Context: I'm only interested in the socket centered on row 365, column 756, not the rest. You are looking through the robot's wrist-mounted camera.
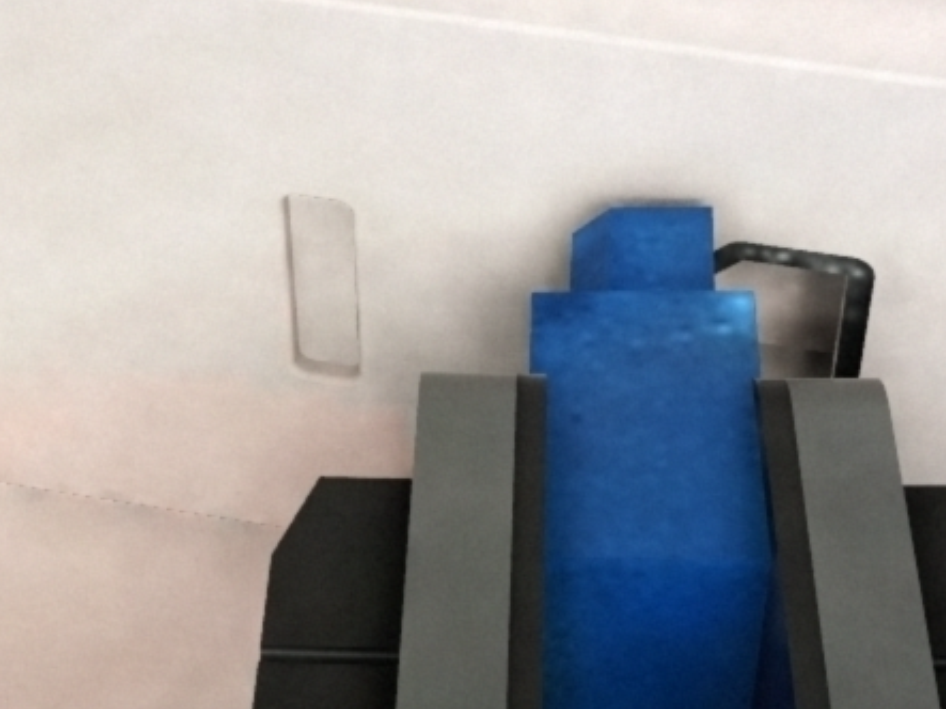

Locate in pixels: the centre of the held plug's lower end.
[636, 304]
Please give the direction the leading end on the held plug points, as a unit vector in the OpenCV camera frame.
[0.00, -0.65, 0.76]
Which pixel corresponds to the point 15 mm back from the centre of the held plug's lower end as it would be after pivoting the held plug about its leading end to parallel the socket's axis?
[596, 502]
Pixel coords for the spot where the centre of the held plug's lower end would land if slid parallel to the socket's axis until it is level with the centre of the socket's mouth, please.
[642, 272]
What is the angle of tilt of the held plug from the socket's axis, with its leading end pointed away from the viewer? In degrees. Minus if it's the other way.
+1
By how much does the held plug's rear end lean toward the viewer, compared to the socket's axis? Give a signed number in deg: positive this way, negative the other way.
+1
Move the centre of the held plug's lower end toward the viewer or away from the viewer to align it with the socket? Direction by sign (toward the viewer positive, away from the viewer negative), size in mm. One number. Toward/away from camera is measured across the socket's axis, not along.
-6.5
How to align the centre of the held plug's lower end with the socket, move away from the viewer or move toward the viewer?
Away
